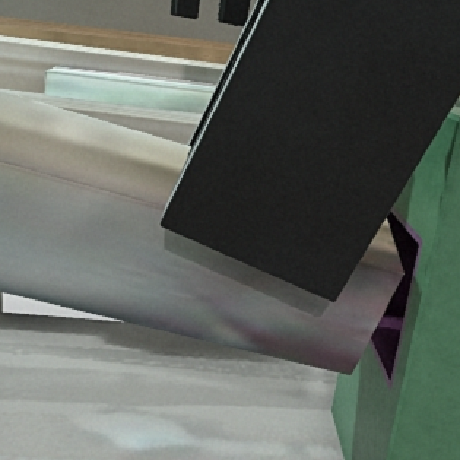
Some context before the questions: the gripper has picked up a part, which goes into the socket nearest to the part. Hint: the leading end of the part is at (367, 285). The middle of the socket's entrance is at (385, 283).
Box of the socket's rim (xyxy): [360, 199, 419, 381]
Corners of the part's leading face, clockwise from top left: (382, 202), (405, 273), (351, 376), (339, 295)
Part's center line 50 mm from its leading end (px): (103, 214)
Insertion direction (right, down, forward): [0.99, 0.10, 0.14]
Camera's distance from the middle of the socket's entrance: 12.3 cm
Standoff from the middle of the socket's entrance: 4.5 mm
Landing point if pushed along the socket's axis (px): (390, 287)
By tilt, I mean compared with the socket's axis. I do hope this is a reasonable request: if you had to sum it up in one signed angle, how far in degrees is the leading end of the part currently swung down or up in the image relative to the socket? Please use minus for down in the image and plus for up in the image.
-9°
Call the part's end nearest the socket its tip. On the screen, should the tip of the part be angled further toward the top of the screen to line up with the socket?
Yes
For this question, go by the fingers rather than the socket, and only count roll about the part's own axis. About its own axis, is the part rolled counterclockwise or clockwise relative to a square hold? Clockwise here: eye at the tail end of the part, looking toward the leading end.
Clockwise
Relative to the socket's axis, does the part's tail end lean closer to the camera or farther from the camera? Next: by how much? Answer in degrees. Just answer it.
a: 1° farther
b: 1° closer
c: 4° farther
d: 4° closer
d
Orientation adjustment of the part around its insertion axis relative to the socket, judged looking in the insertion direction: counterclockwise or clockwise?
counterclockwise
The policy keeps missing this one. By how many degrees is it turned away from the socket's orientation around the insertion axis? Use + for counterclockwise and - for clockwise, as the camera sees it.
-13°
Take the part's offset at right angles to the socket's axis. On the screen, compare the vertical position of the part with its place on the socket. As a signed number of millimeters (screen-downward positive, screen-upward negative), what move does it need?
-0.7 mm
